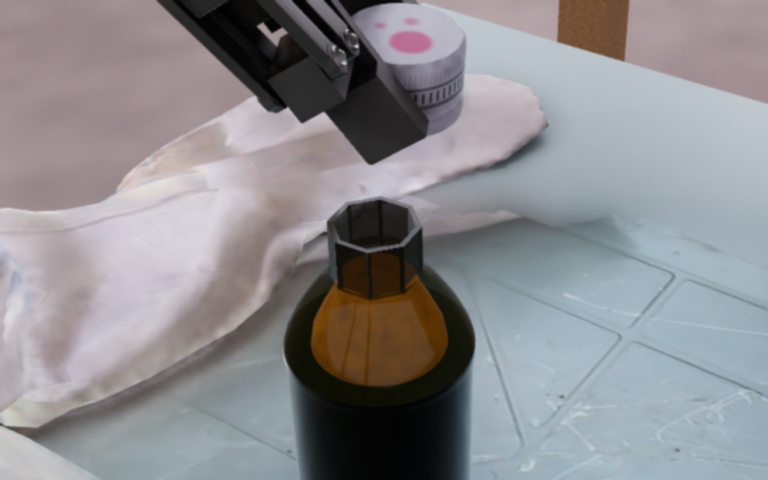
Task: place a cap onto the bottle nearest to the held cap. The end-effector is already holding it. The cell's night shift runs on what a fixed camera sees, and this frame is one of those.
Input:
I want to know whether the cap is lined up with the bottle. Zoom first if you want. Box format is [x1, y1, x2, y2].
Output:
[100, 0, 480, 380]
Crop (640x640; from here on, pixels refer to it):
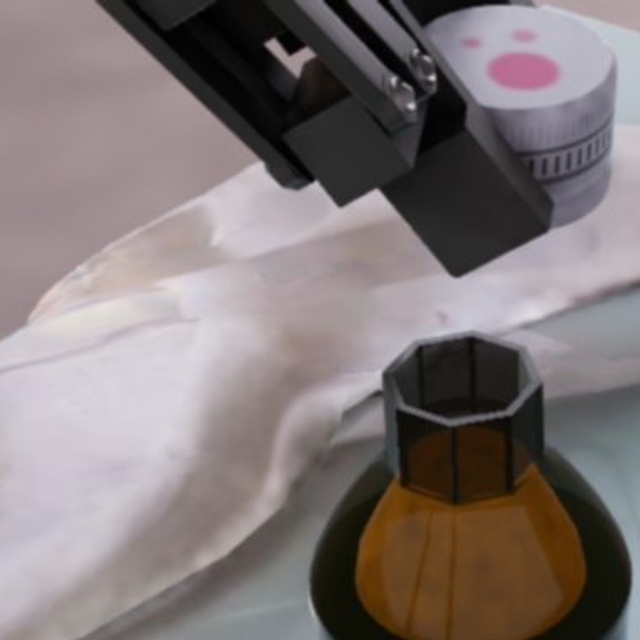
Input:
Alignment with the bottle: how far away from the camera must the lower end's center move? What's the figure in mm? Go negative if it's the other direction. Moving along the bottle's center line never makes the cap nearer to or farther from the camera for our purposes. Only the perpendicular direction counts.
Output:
2.9
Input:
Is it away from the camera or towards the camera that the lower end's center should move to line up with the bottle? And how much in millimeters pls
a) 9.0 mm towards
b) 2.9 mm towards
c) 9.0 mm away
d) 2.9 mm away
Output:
d
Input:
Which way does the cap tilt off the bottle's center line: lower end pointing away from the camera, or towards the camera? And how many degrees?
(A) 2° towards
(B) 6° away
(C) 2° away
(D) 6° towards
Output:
C
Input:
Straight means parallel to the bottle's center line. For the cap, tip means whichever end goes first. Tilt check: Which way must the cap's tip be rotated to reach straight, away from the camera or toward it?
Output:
The tip must be rotated 2° toward the camera.
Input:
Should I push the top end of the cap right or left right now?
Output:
Left
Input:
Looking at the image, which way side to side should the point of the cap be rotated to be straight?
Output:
Right
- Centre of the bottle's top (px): (460,377)
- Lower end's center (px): (504,173)
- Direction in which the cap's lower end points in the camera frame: [-0.04, 0.78, 0.63]
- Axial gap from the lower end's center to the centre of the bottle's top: 36.4 mm
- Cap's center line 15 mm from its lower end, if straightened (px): (501,76)
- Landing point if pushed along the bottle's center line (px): (510,387)
